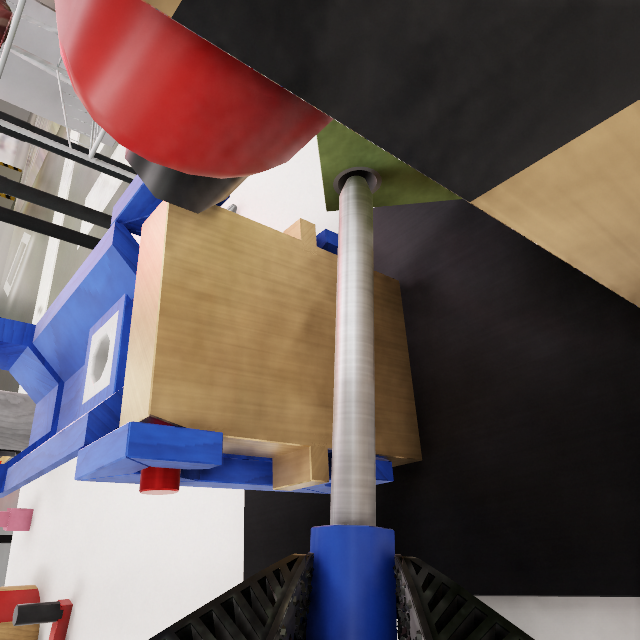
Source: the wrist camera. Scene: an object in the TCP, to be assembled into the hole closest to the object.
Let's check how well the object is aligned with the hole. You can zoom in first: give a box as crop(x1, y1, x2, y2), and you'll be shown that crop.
crop(250, 110, 440, 300)
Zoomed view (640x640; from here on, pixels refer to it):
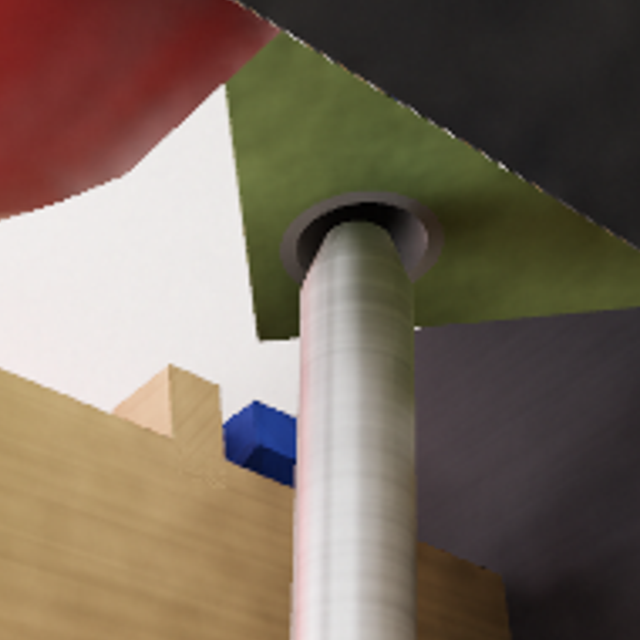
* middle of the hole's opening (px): (361, 246)
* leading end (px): (357, 242)
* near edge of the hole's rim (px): (357, 202)
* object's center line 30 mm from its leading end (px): (354, 596)
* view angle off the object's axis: 47°
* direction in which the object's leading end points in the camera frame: [0.04, -0.88, 0.47]
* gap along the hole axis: 2.7 mm
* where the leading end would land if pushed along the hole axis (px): (354, 213)
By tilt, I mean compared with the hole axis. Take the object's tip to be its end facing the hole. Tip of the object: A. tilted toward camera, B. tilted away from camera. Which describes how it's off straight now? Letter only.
B
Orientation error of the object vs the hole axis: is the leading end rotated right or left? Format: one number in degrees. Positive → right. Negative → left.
+5
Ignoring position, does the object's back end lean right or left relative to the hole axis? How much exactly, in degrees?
left, 5°
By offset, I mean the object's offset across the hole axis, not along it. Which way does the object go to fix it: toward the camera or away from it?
Away from the camera, 3.9 mm.
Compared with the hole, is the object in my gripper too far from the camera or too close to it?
It's too close to the camera.
